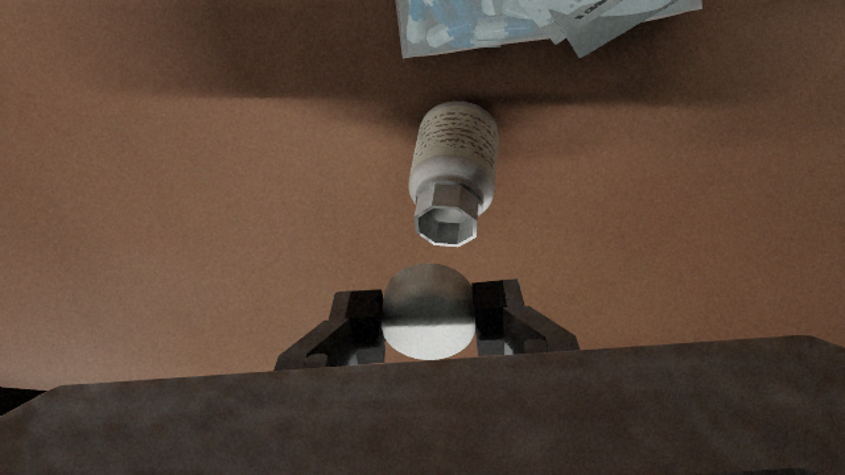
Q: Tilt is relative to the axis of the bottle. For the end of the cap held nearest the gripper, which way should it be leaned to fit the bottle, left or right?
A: left
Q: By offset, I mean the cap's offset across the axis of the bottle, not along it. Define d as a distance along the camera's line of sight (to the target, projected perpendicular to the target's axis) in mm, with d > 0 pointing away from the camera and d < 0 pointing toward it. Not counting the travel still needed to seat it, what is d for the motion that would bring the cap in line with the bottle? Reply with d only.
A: 2.8
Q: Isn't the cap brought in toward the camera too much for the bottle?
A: Yes
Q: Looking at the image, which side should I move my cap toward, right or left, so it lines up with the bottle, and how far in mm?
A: Right, 2.0 mm
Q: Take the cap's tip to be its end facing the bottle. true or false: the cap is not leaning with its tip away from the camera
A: false
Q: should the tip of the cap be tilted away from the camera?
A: no
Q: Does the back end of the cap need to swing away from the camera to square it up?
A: Yes
